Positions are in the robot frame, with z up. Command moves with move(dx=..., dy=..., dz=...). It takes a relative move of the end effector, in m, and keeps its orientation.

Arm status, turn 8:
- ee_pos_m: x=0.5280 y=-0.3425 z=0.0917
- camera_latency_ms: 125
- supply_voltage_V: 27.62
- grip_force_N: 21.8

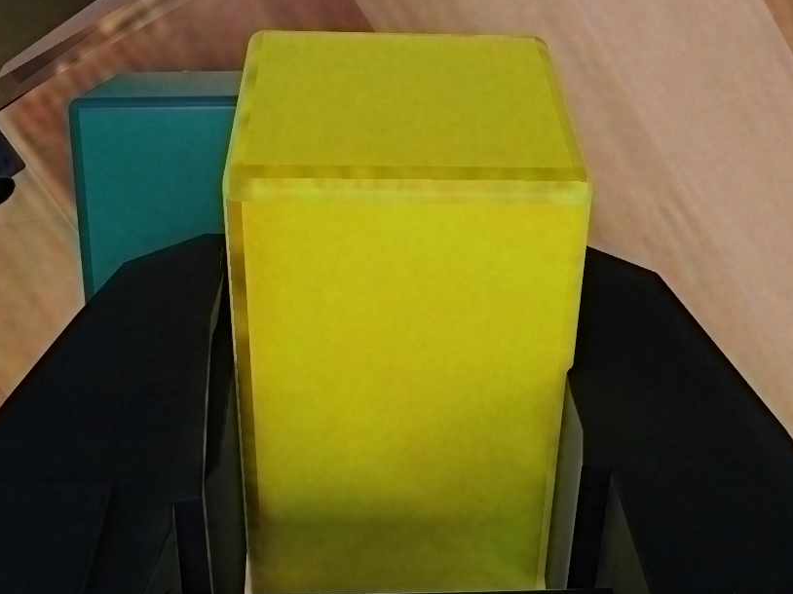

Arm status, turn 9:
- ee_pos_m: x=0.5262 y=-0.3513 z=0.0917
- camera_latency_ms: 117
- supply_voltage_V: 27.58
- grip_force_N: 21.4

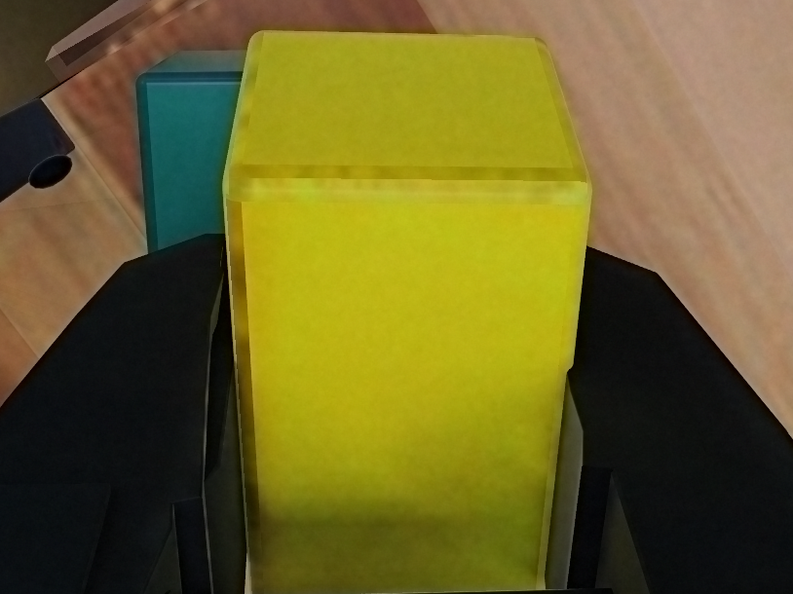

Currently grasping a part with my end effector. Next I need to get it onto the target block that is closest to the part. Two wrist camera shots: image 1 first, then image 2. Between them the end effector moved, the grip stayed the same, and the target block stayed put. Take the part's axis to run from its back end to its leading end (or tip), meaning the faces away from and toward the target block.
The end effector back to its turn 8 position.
move(dx=0.0018, dy=0.0088, dz=0.0000)
